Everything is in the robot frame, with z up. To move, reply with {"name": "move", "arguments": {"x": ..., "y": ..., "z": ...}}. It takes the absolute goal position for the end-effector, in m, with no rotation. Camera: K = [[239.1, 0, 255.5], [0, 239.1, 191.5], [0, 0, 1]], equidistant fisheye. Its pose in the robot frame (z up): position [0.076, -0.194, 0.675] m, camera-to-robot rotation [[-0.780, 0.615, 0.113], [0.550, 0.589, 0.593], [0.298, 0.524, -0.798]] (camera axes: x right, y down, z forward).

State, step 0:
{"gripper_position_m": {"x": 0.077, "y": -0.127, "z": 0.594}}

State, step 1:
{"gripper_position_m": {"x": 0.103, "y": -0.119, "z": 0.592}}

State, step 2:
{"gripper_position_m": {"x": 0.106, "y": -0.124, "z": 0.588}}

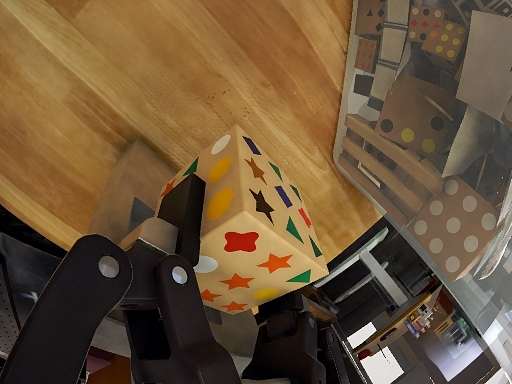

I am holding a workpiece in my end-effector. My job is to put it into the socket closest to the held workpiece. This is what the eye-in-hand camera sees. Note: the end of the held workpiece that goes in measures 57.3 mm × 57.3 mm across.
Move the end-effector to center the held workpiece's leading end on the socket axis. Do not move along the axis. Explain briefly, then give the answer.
Now at {"x": 0.106, "y": -0.124, "z": 0.588}
Move by {"x": 0.000, "y": -0.005, "z": 0.001}
x: 0.106 + 0.000 = 0.106
y: -0.124 - 0.005 = -0.129
z: 0.588 + 0.001 = 0.589
Answer: {"name": "move", "arguments": {"x": 0.106, "y": -0.129, "z": 0.589}}
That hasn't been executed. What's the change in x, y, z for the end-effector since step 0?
{"x": 0.029, "y": 0.003, "z": -0.006}
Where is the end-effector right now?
{"x": 0.106, "y": -0.124, "z": 0.588}
